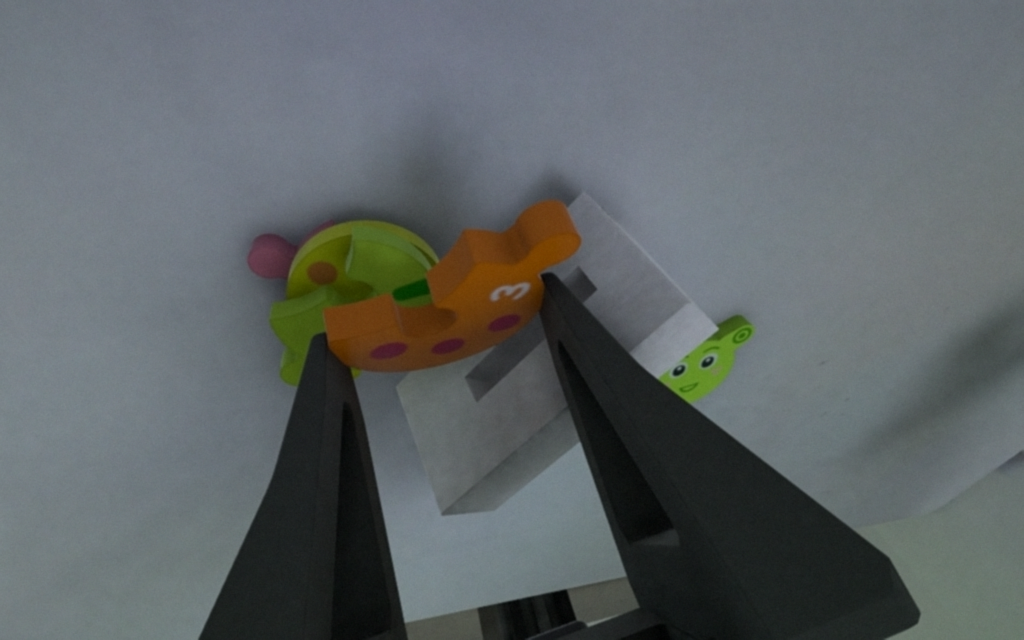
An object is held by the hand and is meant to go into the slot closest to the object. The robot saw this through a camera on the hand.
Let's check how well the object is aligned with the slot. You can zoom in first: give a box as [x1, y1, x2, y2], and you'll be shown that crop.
[210, 130, 640, 560]
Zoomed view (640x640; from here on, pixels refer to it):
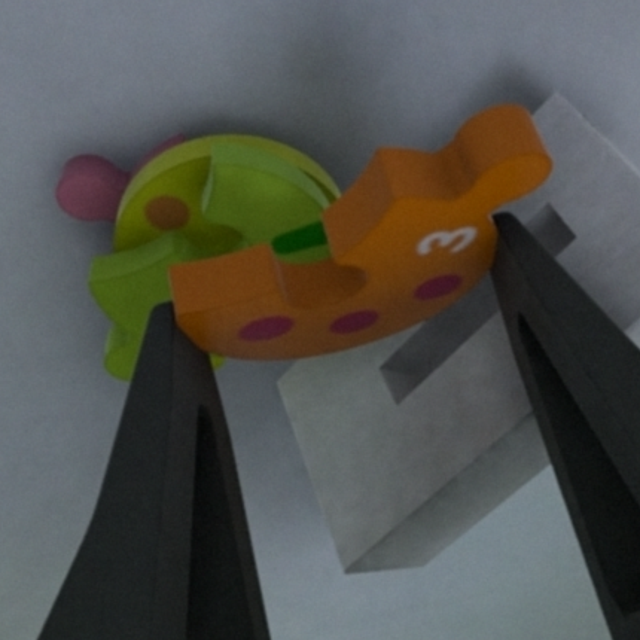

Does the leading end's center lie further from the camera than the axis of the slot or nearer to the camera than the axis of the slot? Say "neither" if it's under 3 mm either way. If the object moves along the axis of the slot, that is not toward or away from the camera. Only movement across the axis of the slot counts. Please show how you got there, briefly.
Leading end at (430, 294), slot at (469, 307)
Gap along the axis ≈ 12.2 mm
Pushed straight in, it lands at (468, 309)
Its miss has a component of 0.5 px further from the camera
Scale that way ≈ 3.95 px/mm
Offset = 0.5 / 3.95 = 0.1 mm
Final answer: neither

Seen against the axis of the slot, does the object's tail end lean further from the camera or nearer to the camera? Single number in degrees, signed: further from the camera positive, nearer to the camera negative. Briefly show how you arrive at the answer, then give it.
If it were straight, the object would be seen about 42° from end-on
It's seen about 36° from end-on
Its tail end leans 42 - 36 = 6° nearer to the camera, so its leading end points further from the camera
Final answer: -6

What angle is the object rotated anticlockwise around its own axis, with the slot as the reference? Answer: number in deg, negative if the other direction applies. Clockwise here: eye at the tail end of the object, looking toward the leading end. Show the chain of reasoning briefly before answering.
Across its leading end, its midline runs from (423, 276) to (436, 313)
Matched to the slot, that would run from (420, 279) to (440, 310)
So it's rolled about 14° clockwise
Final answer: -14

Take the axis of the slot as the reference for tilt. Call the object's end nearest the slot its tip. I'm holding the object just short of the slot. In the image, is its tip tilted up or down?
Up

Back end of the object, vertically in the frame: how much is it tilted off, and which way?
3°, down
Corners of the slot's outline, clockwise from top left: (378, 368), (548, 202), (577, 237), (396, 406)
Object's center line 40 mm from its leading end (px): (264, 248)
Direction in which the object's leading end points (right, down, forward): [0.54, 0.17, 0.82]
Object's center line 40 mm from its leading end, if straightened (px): (252, 225)
